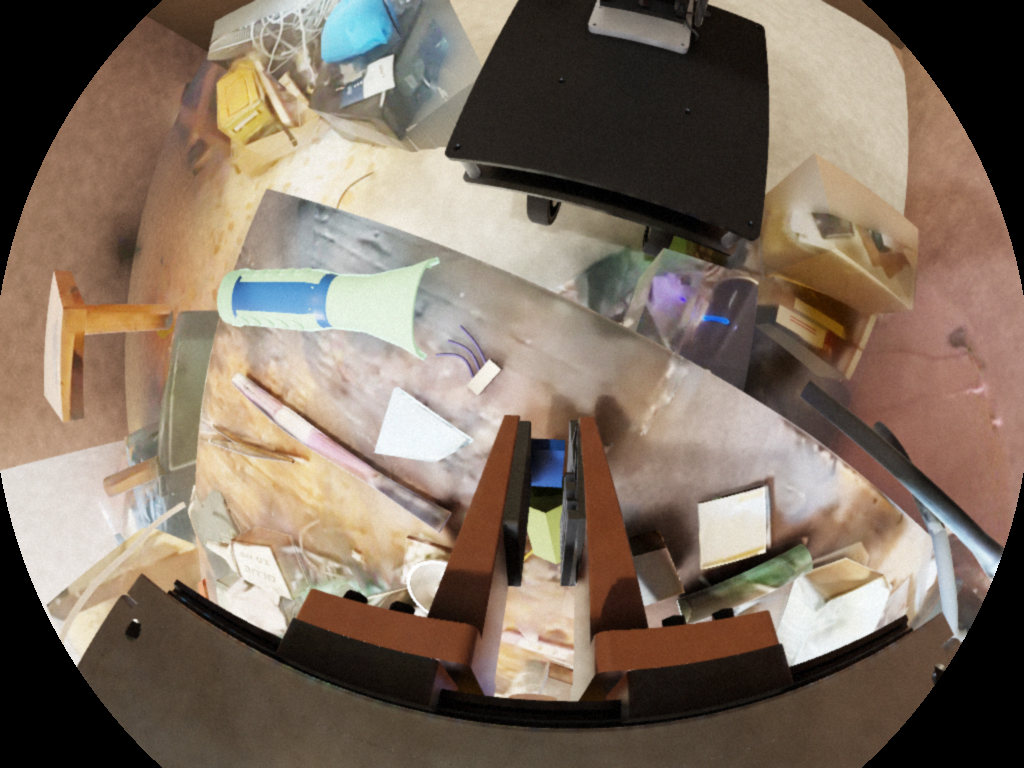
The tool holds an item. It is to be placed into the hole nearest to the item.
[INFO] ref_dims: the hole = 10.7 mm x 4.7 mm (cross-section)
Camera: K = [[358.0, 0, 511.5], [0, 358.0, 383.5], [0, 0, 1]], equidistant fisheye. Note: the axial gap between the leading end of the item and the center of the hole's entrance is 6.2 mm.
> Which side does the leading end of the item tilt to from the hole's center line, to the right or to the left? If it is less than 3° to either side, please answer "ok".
Left
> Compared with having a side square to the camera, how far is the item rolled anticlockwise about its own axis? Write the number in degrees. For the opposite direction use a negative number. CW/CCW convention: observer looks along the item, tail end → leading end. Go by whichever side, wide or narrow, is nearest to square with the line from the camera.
-3
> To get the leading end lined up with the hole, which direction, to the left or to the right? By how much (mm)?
0 mm
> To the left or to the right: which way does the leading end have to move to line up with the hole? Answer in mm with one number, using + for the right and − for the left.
0
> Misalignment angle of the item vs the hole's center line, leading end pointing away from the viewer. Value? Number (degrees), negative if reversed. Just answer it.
13
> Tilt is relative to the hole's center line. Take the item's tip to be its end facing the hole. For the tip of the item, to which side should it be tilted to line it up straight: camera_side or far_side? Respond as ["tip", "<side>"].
["tip", "camera_side"]
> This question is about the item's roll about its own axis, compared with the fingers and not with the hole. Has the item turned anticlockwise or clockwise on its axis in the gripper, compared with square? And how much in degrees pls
Clockwise, 2°
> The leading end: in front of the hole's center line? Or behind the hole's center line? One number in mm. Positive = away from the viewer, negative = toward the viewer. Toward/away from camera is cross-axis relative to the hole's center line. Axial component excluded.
-2
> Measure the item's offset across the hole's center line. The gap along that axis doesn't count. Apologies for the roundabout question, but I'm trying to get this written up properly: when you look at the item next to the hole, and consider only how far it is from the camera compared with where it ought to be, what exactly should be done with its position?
Move it farther from the camera
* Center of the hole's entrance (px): (546, 491)
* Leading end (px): (545, 481)
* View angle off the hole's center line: 46°
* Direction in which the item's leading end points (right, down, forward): [0.06, 0.77, 0.64]
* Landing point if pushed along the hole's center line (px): (548, 495)
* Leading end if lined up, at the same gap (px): (544, 477)
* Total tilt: 15°
